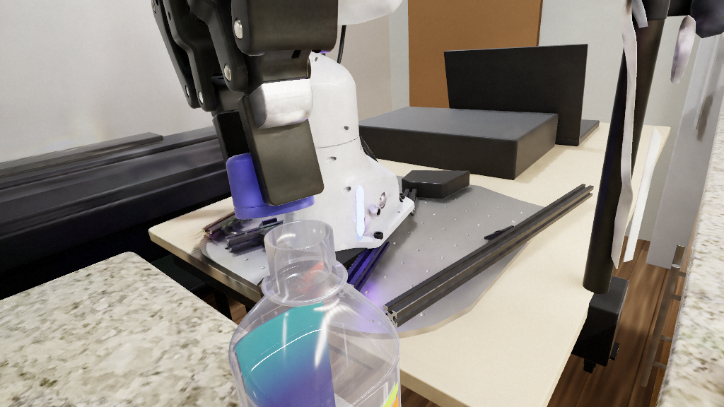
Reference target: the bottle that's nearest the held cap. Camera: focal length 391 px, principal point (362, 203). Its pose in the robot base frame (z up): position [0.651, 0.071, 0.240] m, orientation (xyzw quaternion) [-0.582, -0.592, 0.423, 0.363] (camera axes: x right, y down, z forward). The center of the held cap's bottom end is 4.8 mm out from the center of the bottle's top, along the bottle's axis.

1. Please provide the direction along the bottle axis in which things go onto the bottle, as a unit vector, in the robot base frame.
[0.00, 0.00, -1.00]
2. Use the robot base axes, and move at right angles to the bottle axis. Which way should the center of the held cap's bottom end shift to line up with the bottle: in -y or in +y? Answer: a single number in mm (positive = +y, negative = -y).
11
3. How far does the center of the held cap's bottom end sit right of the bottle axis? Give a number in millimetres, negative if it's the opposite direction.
-7
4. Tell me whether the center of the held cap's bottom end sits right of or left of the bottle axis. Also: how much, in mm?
7 mm left
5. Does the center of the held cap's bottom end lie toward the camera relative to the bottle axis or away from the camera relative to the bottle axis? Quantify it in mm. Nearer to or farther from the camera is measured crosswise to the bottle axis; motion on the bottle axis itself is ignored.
15 mm away
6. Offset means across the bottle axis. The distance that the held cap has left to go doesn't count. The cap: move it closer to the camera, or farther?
Closer
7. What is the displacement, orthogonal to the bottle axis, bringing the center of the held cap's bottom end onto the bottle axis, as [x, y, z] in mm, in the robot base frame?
[11.9, 10.9, 0.0]
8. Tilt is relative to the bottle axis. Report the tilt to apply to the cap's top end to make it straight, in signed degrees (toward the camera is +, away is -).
+15°
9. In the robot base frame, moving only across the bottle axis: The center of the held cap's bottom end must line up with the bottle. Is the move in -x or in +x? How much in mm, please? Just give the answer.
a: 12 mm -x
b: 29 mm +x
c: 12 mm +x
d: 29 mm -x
c
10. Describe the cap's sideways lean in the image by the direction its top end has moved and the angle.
Left, 2°
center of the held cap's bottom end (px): (276, 210)
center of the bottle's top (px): (298, 234)
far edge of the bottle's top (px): (296, 220)
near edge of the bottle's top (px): (302, 250)
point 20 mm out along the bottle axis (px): (291, 182)
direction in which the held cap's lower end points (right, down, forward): [0.16, 0.98, 0.14]
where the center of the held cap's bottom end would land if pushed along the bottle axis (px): (278, 221)
